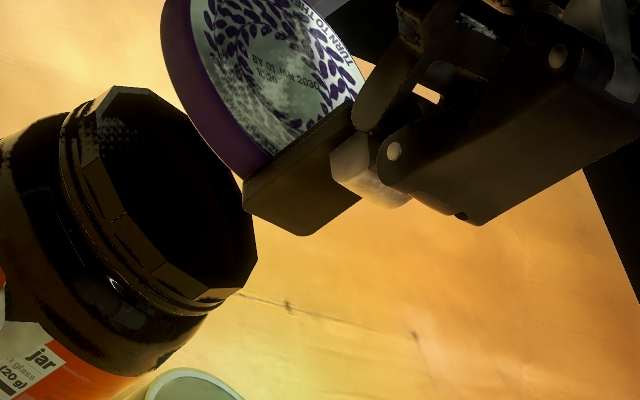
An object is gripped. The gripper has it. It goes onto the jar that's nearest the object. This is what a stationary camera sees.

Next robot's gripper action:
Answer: Swing the object's tail end 2° toward the bottom of the picture and 5° to the far side, pivoting on its leading end. Move the object 7 mm toward the bottom of the picture and 7 mm to the far side. Then push it straight on.
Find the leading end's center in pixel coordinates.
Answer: x=259, y=96
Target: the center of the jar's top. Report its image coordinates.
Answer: x=178, y=185
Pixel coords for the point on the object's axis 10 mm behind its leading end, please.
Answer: x=288, y=74
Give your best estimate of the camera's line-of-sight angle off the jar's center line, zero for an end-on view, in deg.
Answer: 62
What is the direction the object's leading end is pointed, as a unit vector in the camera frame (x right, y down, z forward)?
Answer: [-0.70, 0.50, 0.50]
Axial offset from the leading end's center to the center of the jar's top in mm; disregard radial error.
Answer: 36 mm
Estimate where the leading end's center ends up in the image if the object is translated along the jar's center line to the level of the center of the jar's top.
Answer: x=151, y=171
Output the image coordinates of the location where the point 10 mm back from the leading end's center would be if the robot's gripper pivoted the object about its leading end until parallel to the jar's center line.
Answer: x=290, y=75
